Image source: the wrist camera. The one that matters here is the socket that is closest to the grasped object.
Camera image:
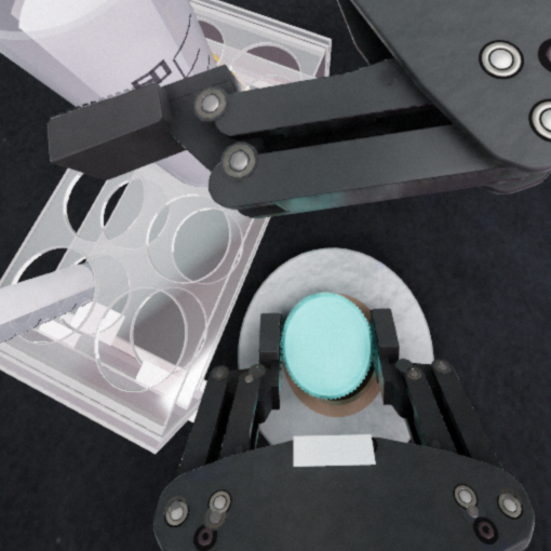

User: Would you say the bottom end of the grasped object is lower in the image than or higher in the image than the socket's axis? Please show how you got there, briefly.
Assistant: Leading end at [326, 341], socket at [335, 352]
Gap along the axis ≈ 8.9 mm
Pushed straight in, it lands at [325, 339]
Its miss has a component of 12.8 px toward the top of the picture
Scale that way ≈ 2.9 px/mm
Offset = 12.8 / 2.9 = 4.4 mm
Answer: Higher
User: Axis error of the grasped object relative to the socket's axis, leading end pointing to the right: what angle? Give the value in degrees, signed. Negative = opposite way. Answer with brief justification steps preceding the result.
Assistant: Leading end at [326, 341]
10 mm back along its center line: [327, 343]
If it were straight, that would be at [326, 344]
The difference has a component of 0.2 px to the right
At about 2.74 px/mm, that's 0.2 / 2.74 = 0.1 mm
Its tail end leans asin(0.1 / 10) = 1° that way, so its leading end points to the left
Answer: -1
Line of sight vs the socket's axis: 6°
